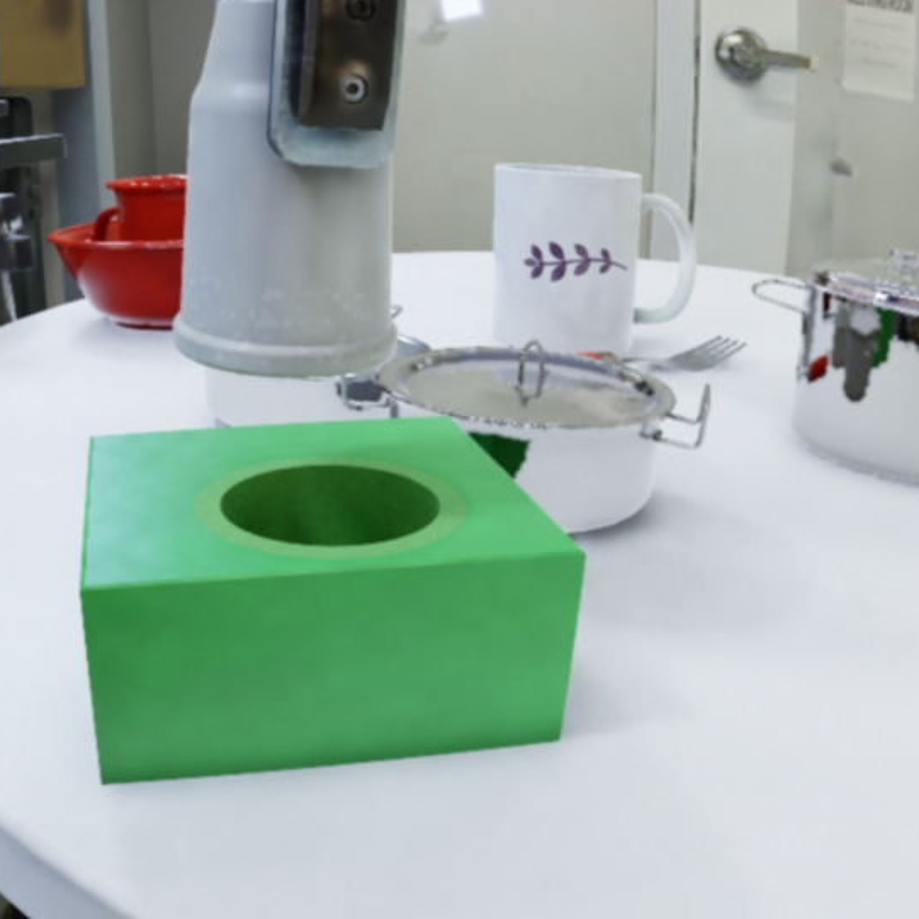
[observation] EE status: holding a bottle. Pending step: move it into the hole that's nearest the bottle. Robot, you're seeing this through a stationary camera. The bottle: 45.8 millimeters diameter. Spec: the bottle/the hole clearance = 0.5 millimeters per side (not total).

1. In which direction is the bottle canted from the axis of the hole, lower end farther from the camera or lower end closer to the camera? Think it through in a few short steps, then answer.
If it were straight, the bottle would be seen about 77° from end-on
It's seen about 73° from end-on
Its back end leans 77 - 73 = 4° closer to the camera, so its lower end points farther from the camera
Final answer: farther

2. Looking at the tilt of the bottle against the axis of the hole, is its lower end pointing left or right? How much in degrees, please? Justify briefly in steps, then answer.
Lower end at (284, 344)
30 mm back along its center line: (288, 201)
If it were straight, that would be at (281, 199)
The difference has a component of 7.6 px right
At about 5.08 px/mm, that's 7.6 / 5.08 = 1.5 mm
Its back end leans asin(1.5 / 30) = 3° that way, so its lower end points left
Final answer: left, 3°

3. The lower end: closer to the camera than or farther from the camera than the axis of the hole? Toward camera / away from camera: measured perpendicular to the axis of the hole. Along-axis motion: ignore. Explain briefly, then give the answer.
Lower end at (284, 344), hole at (330, 501)
Gap along the axis ≈ 33.3 mm
Pushed straight in, it lands at (287, 495)
Its miss has a component of 6.4 px farther from the camera
Scale that way ≈ 1.69 px/mm
Offset = 6.4 / 1.69 = 3.8 mm
Final answer: farther
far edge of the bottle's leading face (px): (286, 315)
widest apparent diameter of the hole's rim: 220 px
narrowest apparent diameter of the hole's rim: 81 px
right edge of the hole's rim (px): (439, 502)
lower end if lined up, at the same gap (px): (330, 348)
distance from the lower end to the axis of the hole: 10.0 mm
